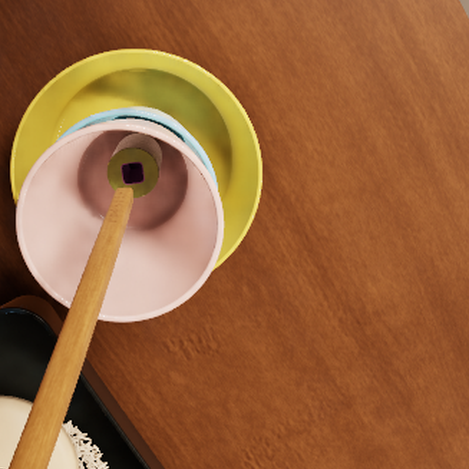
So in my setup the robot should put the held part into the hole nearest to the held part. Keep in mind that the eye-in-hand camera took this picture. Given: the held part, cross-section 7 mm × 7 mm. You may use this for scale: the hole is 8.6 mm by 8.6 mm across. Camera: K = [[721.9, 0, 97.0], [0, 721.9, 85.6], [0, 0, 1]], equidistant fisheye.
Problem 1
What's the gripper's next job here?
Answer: Turn the held part 5.1° anticlockwise, as seen from its tail end. Shift the held part 1.6 mm to the right and 4.5 mm toward the top of the picture. Then slide it straight in.
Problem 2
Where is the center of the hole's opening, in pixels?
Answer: (132, 173)
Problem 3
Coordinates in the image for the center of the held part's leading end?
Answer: (124, 195)
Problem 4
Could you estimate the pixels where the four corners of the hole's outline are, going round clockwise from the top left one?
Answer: (121, 164), (141, 162), (144, 181), (124, 184)
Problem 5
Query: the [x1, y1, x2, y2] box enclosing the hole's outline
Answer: [121, 162, 144, 184]
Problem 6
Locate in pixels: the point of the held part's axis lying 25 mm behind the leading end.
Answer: (118, 213)
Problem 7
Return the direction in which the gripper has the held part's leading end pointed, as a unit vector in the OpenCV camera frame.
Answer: [0.12, -0.11, 0.99]
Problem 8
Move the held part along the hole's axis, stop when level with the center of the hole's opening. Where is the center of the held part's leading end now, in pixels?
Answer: (128, 183)
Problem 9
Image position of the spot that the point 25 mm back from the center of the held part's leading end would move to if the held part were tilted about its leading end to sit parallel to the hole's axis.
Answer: (118, 213)
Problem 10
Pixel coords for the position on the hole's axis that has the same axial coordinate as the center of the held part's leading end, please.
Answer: (128, 184)
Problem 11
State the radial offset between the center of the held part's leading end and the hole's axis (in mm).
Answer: 4.8 mm
